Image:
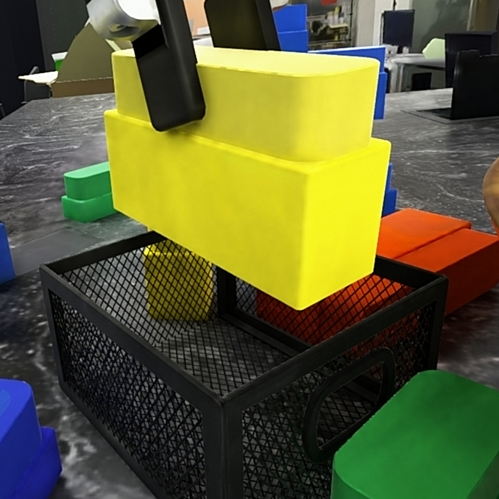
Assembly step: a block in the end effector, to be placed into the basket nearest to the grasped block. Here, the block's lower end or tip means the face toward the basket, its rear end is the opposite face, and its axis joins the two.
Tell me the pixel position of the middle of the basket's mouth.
(223, 271)
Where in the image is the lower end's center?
(222, 234)
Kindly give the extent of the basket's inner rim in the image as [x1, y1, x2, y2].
[43, 208, 442, 400]
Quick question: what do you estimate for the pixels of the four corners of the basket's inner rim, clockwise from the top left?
(43, 265), (224, 208), (442, 278), (221, 400)
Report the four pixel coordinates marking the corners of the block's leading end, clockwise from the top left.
(112, 207), (176, 187), (375, 271), (299, 312)
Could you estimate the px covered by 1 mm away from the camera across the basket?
1.2
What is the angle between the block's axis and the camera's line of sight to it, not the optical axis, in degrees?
64°
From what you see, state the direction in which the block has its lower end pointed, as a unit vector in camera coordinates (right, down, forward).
[0.07, 0.89, 0.45]
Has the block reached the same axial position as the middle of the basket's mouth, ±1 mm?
no
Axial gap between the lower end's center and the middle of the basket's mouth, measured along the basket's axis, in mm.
17 mm
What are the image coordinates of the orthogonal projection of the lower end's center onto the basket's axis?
(221, 228)
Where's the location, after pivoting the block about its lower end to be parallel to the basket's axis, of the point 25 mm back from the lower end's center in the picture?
(220, 162)
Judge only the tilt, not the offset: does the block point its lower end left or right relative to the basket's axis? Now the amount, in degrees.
left, 1°
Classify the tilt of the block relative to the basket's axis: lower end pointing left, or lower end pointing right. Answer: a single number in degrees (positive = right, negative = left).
-1
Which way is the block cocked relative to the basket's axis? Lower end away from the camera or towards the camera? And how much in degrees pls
away, 5°
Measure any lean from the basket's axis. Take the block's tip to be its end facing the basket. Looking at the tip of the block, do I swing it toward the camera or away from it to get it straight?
Toward
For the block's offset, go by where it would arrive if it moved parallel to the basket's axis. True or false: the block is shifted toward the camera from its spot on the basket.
True
